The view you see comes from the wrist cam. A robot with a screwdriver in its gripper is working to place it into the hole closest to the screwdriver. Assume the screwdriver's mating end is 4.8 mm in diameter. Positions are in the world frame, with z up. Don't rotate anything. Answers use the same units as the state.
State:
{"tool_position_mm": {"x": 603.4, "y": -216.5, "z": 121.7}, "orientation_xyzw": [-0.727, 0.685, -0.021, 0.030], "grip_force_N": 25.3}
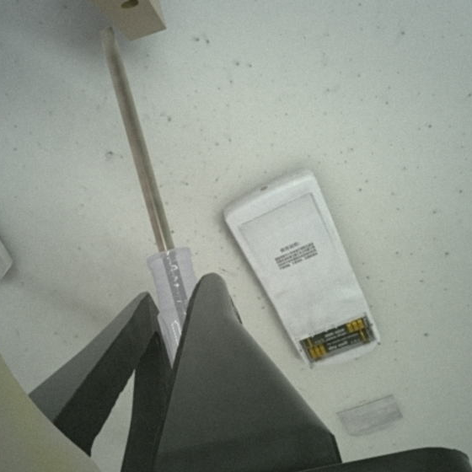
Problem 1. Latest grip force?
25.3 N

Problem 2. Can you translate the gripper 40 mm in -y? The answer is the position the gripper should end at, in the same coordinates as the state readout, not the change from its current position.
{"x": 603.4, "y": -256.5, "z": 121.7}
